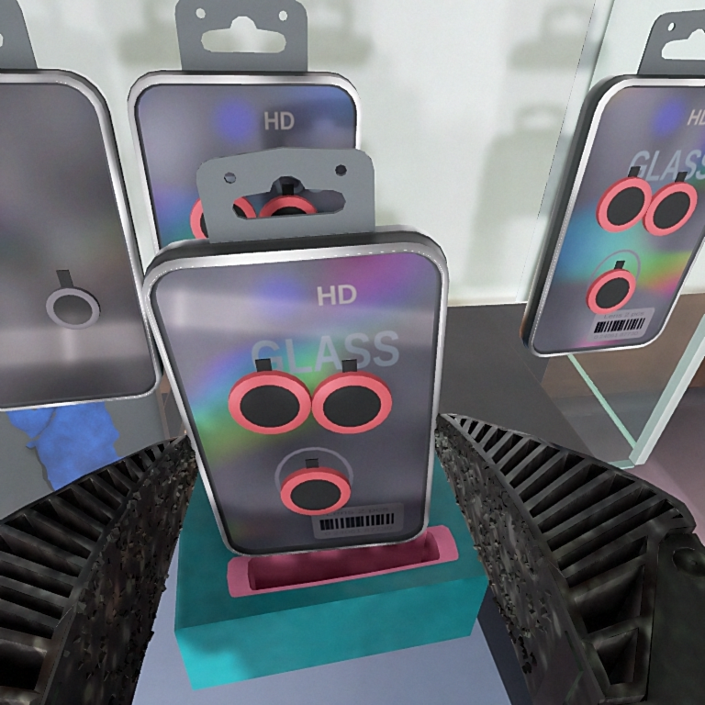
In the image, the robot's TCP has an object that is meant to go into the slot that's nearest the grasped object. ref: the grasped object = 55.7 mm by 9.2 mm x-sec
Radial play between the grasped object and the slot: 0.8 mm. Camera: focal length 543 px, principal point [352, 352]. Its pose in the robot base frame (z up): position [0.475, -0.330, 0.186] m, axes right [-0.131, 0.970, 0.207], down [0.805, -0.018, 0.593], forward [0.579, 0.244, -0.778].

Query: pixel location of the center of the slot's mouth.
[345, 559]
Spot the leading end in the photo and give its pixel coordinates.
[328, 538]
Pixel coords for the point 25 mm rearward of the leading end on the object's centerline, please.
[321, 483]
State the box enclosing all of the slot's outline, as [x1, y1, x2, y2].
[247, 531, 437, 590]
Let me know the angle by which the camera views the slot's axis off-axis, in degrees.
32
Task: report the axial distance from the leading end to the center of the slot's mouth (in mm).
11.9
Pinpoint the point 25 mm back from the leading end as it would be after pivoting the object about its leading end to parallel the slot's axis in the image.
[329, 480]
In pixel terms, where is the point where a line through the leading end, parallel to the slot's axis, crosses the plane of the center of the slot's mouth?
[327, 563]
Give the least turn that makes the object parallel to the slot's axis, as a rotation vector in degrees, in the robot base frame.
[0, -1, -5]
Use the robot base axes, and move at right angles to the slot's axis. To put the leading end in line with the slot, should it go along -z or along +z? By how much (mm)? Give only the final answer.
0.1 mm -z
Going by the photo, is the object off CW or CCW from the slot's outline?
It's off 7° CW.
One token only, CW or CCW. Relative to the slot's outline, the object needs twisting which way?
CCW
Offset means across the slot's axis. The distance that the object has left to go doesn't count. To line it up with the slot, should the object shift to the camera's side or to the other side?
the other side
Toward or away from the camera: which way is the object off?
Toward the camera
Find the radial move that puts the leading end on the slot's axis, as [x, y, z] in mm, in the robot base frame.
[-0.5, 5.4, -0.1]
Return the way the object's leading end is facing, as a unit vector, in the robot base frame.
[0.98, 0.18, -0.02]
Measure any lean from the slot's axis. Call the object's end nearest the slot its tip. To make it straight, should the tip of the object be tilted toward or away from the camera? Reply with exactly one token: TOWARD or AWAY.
TOWARD
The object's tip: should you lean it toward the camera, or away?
toward
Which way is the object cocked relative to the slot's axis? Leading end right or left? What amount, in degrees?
4° right
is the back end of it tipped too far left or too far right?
left
